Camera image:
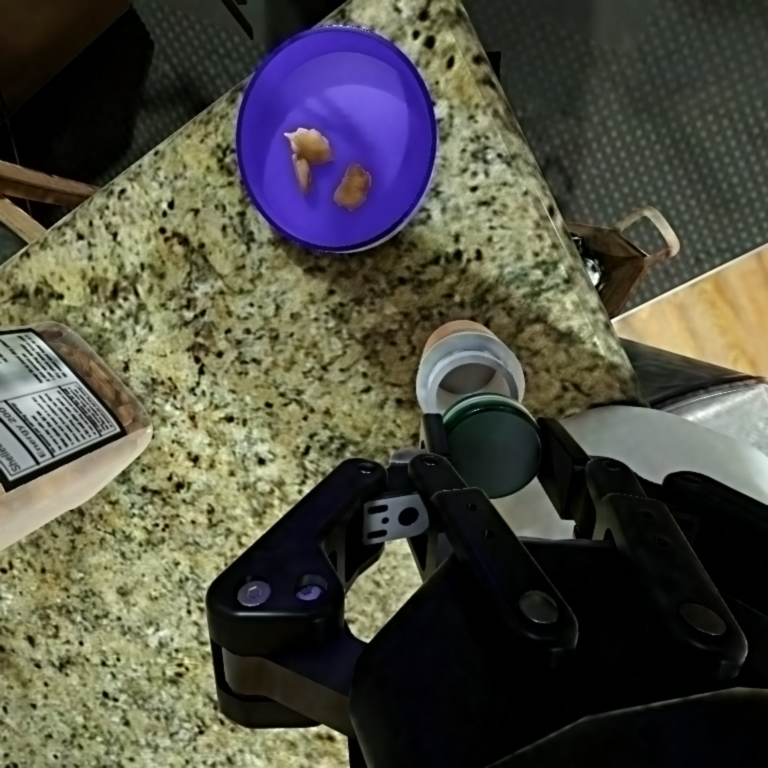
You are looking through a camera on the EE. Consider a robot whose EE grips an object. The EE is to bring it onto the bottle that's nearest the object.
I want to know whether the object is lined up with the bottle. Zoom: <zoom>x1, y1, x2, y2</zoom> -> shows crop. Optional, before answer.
<zoom>320, 300, 560, 540</zoom>
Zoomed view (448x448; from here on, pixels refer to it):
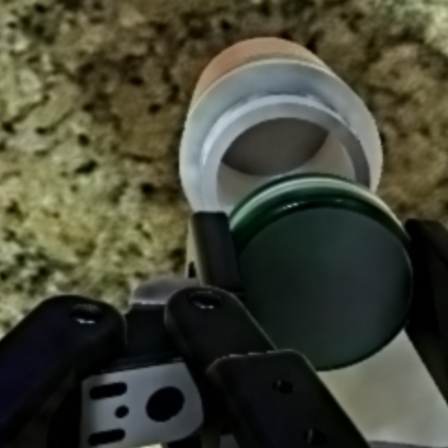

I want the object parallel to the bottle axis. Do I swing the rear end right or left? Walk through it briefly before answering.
Leading end at (307, 258)
10 mm back along its center line: (316, 280)
If it were straight, that would be at (312, 275)
The difference has a component of 2.6 px right
At about 5.08 px/mm, that's 2.6 / 5.08 = 0.5 mm
Its rear end leans asin(0.5 / 10) = 3° that way, so its leading end points left
So: Left

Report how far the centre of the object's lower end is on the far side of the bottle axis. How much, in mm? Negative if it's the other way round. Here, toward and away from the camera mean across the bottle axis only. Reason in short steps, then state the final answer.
Leading end at (307, 258), bottle at (284, 184)
Gap along the axis ≈ 13.5 mm
Pushed straight on, it lands at (301, 238)
Its miss has a component of 55.6 px farther from the camera
Scale that way ≈ 4.22 px/mm
Offset = 55.6 / 4.22 = 13.2 mm
So: 13.2

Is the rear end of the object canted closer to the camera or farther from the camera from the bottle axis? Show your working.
If it were straight, the object would be seen about 21° from end-on
It's seen about 28° from end-on
Its rear end leans 28 - 21 = 7° farther from the camera, so its leading end points closer to the camera
So: Farther

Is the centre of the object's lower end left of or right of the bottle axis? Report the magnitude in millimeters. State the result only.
0.3 mm right

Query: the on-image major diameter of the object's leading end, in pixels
189

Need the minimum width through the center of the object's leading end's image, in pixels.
166

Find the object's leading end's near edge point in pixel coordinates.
(284, 175)

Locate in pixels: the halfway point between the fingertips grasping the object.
(307, 254)

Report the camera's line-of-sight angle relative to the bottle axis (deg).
16

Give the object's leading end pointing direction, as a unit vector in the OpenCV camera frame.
[0.04, -0.33, 0.94]
